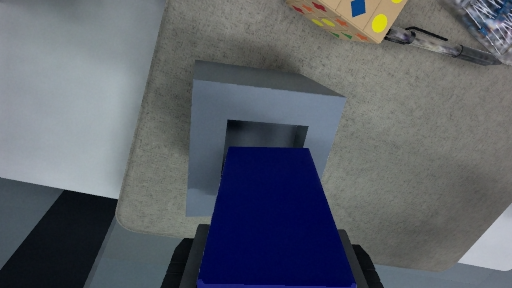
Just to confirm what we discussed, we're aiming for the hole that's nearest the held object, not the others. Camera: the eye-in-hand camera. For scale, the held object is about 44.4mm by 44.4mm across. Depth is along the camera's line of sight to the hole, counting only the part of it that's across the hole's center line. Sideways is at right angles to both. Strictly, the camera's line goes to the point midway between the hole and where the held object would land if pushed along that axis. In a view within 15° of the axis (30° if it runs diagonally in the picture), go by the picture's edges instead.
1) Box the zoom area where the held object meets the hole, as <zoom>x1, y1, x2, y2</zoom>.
<zoom>150, 28, 410, 288</zoom>
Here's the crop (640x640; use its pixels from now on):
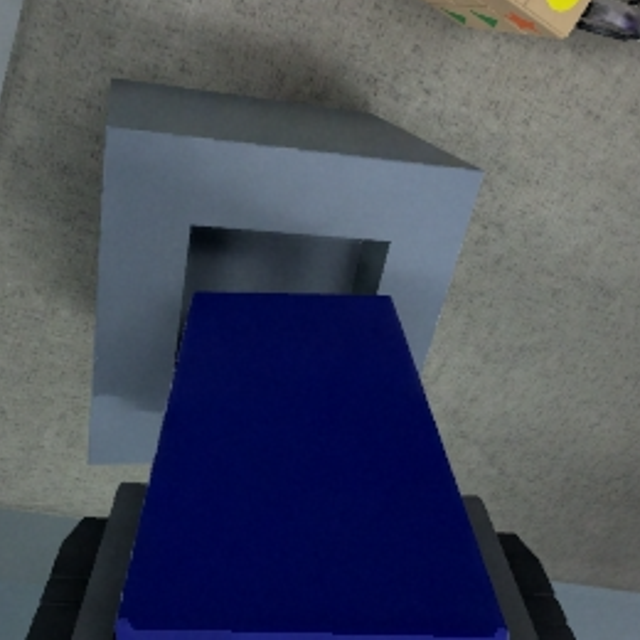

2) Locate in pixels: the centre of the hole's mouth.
[277, 325]

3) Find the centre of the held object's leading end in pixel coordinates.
[288, 372]

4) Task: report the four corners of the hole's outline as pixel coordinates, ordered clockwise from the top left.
[189, 224], [391, 240], [348, 406], [168, 405]

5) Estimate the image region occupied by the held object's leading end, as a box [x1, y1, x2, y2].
[191, 289, 393, 445]

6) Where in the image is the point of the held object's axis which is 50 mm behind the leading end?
[295, 552]

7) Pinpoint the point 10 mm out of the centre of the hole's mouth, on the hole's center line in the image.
[286, 345]

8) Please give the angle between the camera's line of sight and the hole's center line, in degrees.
32°

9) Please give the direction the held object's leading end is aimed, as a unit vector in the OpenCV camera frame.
[0.02, -0.47, 0.88]

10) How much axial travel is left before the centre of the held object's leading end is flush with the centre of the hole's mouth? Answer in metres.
0.012 m

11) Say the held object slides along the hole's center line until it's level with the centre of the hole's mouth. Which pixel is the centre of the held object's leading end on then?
[277, 346]

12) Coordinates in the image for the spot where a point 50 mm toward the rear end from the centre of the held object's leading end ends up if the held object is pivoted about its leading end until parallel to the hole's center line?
[361, 539]

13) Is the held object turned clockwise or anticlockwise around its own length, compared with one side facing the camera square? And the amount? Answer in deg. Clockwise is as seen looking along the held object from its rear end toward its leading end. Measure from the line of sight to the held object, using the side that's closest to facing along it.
clockwise, 4°

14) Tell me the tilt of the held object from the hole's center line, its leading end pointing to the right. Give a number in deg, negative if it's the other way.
12

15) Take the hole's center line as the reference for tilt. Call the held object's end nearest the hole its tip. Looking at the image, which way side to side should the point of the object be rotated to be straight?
Left

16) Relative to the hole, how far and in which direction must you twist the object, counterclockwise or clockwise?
Twist it 9° clockwise.

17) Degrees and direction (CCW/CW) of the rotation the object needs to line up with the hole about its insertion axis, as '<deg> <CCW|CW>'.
9 CW

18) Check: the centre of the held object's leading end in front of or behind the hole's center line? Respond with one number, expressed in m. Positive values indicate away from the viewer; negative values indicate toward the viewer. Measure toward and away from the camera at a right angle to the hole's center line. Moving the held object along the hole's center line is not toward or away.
0.006

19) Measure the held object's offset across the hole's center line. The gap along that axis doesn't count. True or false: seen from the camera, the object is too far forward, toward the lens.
False
